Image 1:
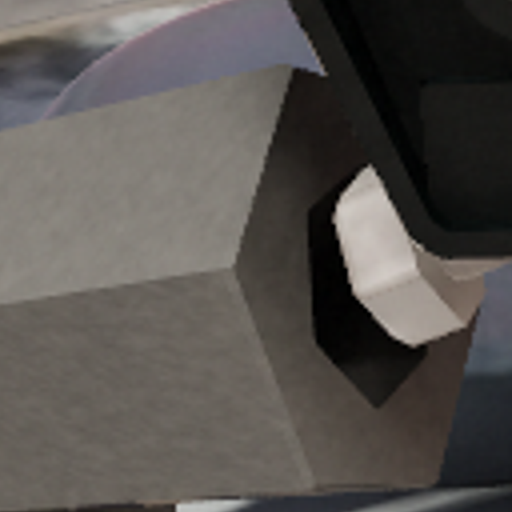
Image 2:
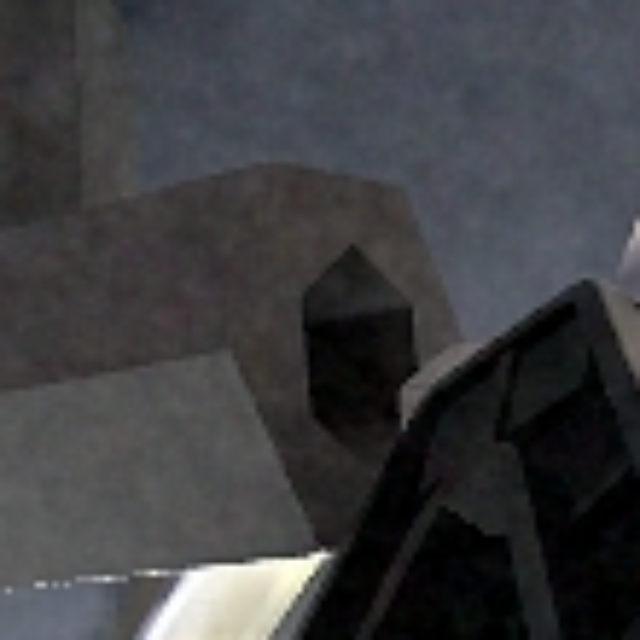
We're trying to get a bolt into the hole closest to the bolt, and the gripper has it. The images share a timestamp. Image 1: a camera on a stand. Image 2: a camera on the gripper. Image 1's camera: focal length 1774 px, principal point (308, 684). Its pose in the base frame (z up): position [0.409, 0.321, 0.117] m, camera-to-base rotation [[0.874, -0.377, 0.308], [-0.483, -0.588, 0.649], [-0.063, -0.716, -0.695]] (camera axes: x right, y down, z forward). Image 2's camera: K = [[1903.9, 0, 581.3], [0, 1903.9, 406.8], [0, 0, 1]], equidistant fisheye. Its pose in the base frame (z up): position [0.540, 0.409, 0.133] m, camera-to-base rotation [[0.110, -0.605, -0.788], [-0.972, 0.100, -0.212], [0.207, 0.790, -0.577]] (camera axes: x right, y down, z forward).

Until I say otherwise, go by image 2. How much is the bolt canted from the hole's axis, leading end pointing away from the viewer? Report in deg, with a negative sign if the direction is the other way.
15

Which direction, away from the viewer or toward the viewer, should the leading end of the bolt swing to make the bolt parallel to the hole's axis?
Toward

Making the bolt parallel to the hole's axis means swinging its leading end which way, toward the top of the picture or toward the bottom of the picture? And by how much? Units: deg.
0°

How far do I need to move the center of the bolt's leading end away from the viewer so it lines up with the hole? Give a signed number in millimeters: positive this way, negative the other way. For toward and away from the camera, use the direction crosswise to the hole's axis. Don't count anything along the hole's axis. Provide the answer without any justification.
-1.8
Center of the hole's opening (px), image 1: (369, 287)
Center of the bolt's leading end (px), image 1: (375, 262)
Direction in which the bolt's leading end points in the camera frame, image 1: [-0.84, 0.24, 0.49]
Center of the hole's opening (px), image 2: (363, 357)
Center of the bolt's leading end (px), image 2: (448, 430)
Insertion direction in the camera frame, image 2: [-0.88, 0.13, 0.46]
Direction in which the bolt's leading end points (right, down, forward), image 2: [-0.74, 0.10, 0.67]
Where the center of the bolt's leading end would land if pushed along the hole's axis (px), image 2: (393, 438)
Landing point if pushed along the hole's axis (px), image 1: (315, 272)
